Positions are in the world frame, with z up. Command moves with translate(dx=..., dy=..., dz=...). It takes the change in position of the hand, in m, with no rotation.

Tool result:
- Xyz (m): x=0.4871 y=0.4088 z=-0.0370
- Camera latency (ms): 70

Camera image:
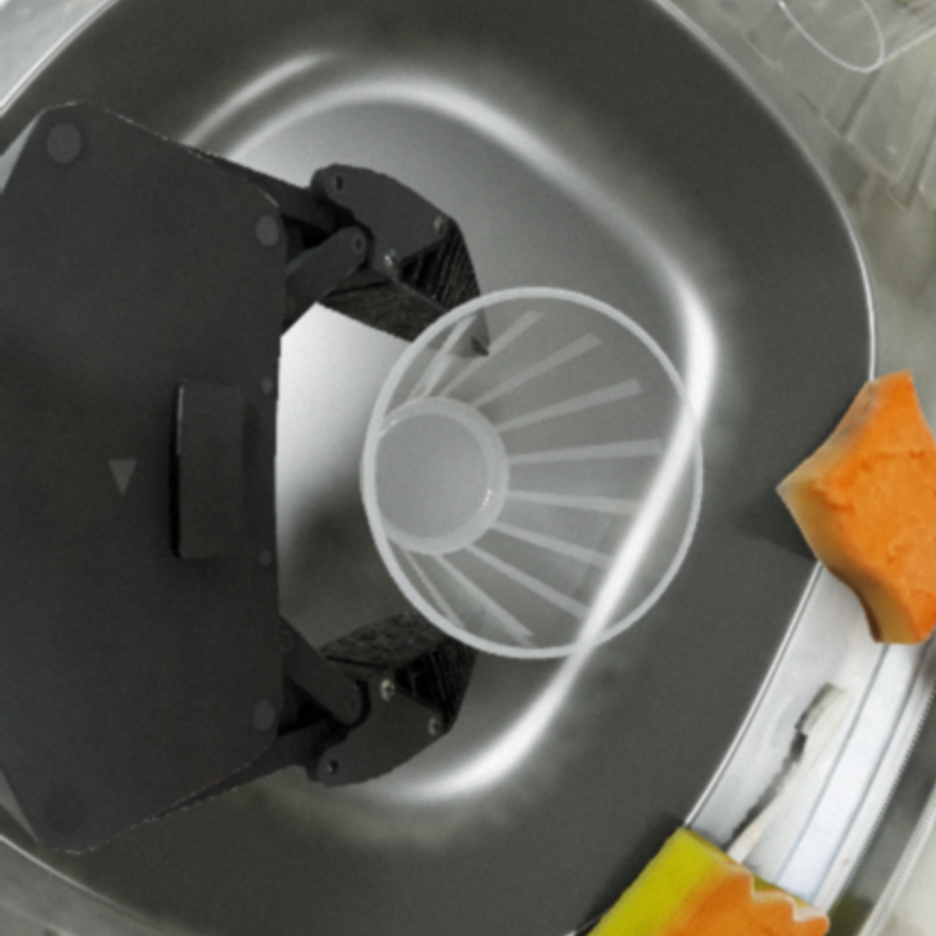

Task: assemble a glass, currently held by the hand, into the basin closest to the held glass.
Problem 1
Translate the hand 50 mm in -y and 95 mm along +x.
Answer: translate(dx=0.0950, dy=-0.0500, dz=0.0000)
